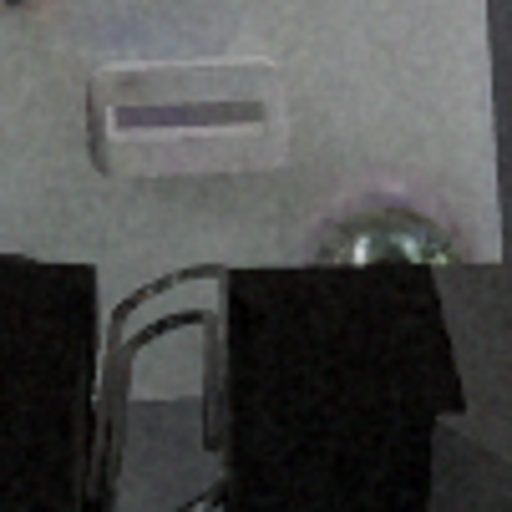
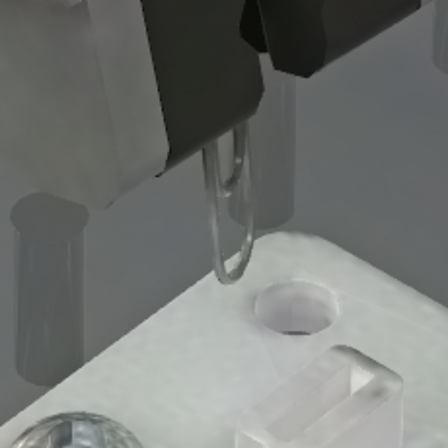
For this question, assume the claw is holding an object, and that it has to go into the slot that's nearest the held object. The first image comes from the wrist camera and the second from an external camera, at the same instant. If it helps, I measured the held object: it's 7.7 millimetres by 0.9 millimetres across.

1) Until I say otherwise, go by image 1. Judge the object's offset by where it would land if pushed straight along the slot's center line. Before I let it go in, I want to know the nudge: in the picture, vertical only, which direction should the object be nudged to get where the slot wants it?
Up
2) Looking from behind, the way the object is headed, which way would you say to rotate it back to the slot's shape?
Clockwise.
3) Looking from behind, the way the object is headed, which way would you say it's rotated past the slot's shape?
Counterclockwise.
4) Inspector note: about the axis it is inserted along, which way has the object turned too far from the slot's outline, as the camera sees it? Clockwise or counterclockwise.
counterclockwise
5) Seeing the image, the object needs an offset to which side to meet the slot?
The right
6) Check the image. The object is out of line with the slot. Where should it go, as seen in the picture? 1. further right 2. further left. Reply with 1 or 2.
1
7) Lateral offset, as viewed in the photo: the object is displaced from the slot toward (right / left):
Left
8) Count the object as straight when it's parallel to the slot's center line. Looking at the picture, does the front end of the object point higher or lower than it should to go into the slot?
higher
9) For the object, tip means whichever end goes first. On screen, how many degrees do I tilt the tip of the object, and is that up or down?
7°, down
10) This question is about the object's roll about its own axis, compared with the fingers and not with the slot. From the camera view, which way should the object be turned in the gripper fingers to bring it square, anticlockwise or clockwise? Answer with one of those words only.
clockwise
